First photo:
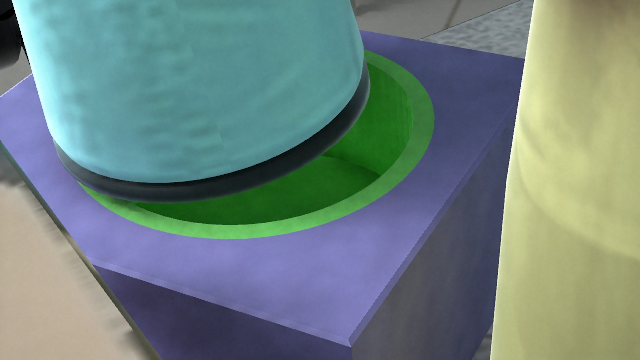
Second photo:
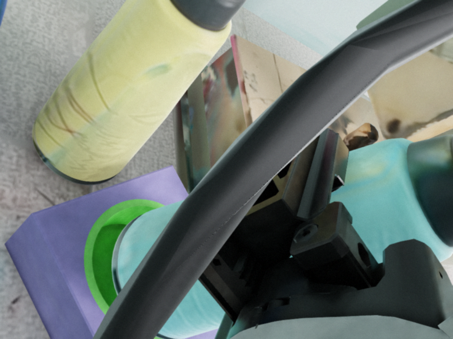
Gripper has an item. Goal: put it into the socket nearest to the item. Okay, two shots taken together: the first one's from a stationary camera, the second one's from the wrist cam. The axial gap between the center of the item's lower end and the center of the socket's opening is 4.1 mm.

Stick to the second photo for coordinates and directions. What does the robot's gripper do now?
Swing the item's back end 6° up in the image and 2° closer to the camera, pivoting on its leading end. Shift the item 6.7 mm up in the image and 3.5 mm closer to the camera. Then guide it straight in.
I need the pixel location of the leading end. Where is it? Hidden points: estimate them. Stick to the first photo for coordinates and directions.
[208, 109]
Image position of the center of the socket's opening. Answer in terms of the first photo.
[244, 124]
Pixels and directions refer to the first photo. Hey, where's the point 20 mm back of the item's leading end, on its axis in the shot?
[183, 30]
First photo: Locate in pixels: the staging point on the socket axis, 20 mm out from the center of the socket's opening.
[232, 45]
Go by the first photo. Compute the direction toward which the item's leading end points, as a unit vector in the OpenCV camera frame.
[0.21, 0.80, 0.56]
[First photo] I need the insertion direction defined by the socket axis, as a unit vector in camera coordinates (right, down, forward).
[0.10, 0.80, 0.59]
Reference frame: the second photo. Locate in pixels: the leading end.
[166, 272]
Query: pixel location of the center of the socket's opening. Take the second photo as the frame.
[153, 266]
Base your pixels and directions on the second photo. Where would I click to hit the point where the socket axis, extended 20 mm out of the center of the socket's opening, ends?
[171, 256]
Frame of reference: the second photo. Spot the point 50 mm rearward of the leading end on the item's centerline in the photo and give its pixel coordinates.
[227, 255]
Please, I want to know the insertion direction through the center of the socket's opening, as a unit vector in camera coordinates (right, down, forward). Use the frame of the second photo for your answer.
[-0.63, 0.43, 0.65]
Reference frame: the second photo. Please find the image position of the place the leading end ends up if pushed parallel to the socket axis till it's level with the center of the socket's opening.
[162, 274]
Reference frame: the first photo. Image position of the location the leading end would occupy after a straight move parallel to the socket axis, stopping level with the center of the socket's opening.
[211, 125]
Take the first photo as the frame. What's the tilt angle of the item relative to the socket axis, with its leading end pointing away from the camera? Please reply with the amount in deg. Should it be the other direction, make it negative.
-2
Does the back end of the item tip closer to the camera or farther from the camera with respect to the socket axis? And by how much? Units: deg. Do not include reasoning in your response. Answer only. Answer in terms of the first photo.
farther, 2°
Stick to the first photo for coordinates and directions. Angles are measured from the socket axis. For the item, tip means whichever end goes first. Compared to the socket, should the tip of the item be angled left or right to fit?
Left.
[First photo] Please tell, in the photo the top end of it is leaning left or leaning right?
left
